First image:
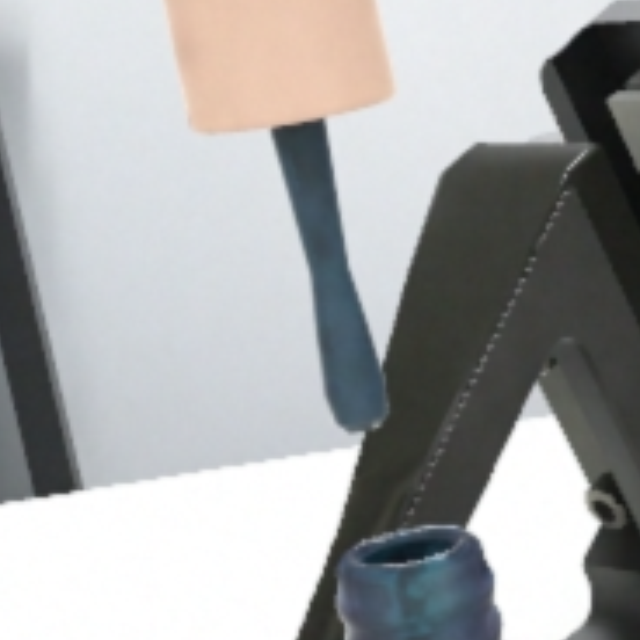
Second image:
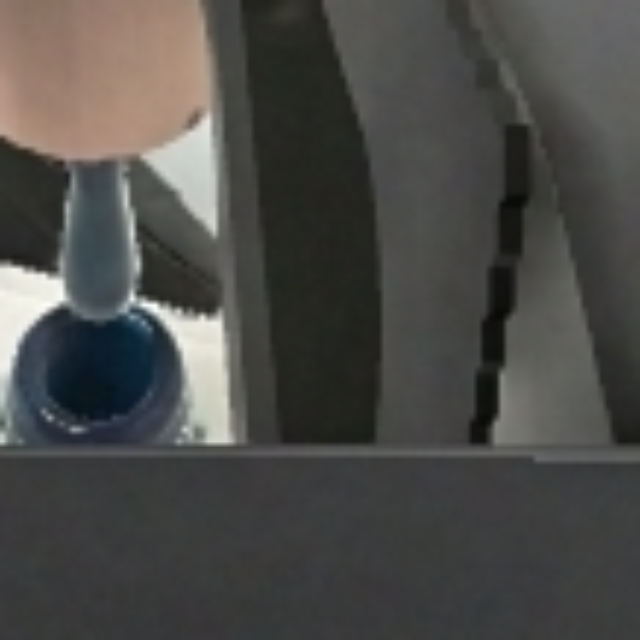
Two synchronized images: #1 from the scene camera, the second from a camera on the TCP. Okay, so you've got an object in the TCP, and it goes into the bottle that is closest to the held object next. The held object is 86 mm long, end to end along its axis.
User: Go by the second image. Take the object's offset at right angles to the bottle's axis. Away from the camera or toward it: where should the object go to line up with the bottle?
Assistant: Away from it
